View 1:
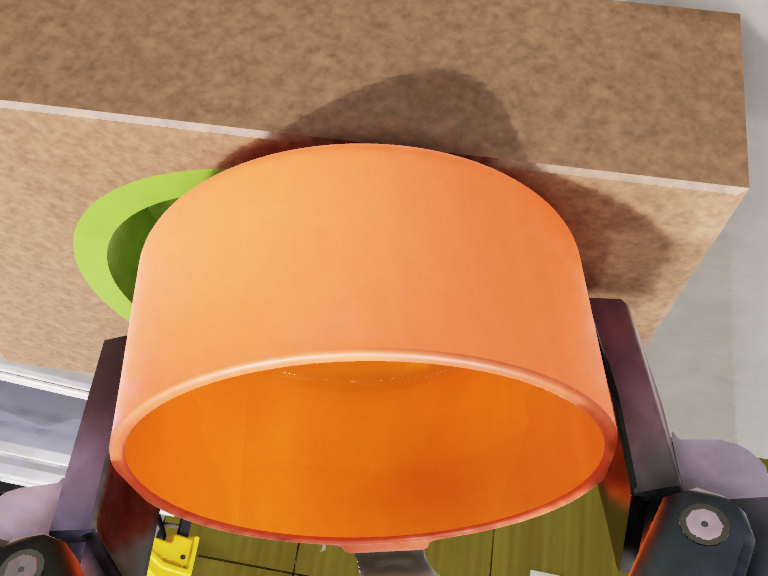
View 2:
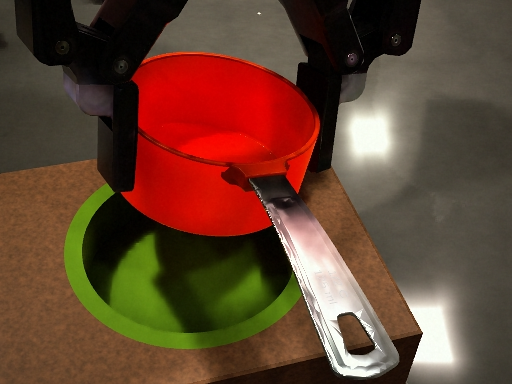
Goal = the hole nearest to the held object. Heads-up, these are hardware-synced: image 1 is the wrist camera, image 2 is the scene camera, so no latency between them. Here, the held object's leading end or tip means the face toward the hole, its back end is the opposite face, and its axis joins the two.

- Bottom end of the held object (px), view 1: x=362, y=276
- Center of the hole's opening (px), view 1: x=304, y=303
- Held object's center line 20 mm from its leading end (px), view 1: x=364, y=386
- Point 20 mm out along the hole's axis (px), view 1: x=285, y=400
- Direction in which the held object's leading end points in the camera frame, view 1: [-0.02, -0.85, 0.52]
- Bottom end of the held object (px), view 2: x=204, y=177
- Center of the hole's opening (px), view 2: x=189, y=244
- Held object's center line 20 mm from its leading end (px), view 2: x=213, y=134
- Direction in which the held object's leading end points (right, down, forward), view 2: [-0.19, 0.78, 0.60]
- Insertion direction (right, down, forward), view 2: [-0.07, 0.71, 0.70]
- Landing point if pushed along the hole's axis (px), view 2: x=204, y=189
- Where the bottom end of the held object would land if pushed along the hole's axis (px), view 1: x=368, y=243
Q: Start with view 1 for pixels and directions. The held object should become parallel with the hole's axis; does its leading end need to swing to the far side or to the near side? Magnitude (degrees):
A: 6° to the near side
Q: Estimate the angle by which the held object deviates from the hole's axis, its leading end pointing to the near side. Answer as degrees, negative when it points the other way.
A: -6
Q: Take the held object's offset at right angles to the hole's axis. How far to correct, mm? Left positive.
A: 9.3 mm
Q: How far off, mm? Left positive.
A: -9.3 mm
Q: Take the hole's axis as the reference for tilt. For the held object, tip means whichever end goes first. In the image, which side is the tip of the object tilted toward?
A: Left
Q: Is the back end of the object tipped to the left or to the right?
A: right
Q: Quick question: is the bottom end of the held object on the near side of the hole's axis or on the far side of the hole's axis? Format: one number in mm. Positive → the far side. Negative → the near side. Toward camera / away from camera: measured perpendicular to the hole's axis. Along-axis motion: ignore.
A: -27.5
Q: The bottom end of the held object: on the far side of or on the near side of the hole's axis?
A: Near side
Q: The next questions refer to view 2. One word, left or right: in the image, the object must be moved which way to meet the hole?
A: left
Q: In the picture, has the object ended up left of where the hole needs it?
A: No
